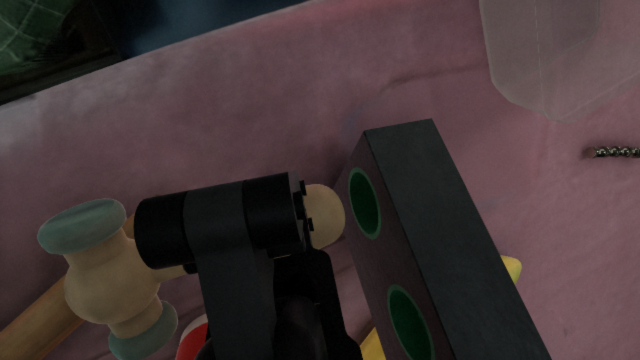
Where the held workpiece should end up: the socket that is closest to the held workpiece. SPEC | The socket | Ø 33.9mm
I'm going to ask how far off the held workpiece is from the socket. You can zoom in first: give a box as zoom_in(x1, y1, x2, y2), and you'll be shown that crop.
zoom_in(80, 20, 420, 360)
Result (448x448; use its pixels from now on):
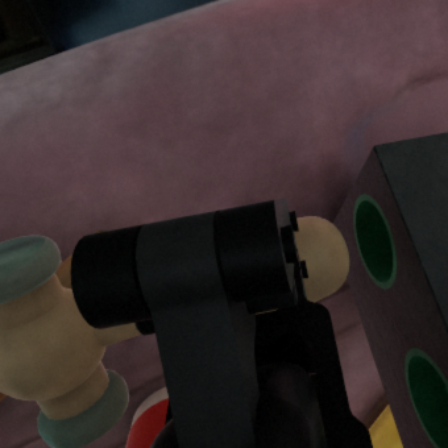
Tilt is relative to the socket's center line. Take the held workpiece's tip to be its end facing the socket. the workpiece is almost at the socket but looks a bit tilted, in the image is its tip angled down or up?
its tip is angled up.
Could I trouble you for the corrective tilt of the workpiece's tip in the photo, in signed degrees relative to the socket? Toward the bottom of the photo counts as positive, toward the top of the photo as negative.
+4°
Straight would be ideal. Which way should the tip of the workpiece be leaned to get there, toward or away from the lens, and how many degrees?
Away from the lens, 3°
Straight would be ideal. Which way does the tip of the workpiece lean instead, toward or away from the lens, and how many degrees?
Toward the lens, 3°
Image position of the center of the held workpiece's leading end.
[343, 246]
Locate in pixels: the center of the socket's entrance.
[372, 241]
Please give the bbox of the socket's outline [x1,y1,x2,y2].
[355, 200, 393, 282]
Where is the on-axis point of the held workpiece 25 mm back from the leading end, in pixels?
[284, 266]
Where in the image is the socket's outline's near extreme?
[389, 237]
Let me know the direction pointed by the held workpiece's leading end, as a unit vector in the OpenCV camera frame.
[0.94, -0.28, 0.21]
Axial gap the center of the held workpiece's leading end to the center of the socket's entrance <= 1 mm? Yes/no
no
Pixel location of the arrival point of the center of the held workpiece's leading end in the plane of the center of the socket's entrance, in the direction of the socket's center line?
[372, 239]
